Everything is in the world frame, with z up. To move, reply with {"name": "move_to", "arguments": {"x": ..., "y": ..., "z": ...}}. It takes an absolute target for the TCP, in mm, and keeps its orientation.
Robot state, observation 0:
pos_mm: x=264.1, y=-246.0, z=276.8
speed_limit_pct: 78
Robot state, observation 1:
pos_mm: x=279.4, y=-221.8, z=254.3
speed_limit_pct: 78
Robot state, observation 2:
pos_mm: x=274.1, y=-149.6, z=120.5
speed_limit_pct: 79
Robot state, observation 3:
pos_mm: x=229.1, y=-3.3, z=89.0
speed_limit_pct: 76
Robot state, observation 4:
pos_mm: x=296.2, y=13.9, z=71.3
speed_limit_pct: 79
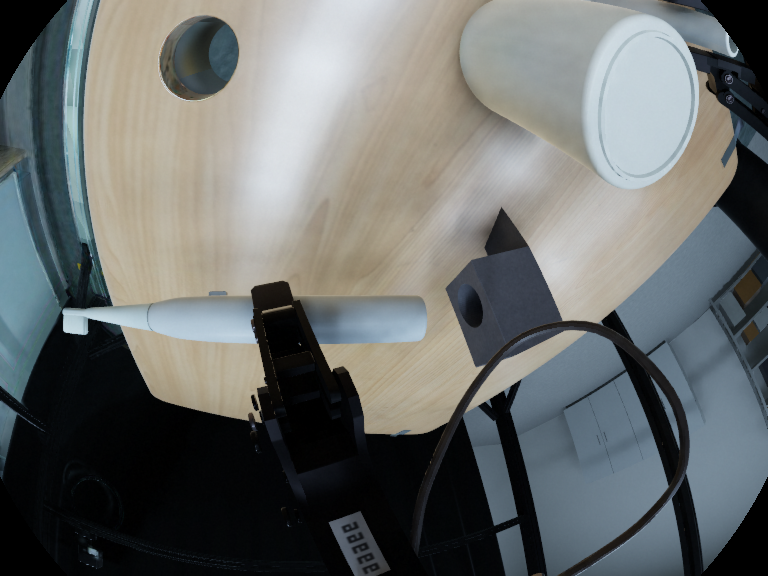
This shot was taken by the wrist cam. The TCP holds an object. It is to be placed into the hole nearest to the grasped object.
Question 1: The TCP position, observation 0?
x=264.1, y=-246.0, z=276.8

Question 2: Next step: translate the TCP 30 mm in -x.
{"name": "move_to", "arguments": {"x": 266.2, "y": 13.9, "z": 71.3}}
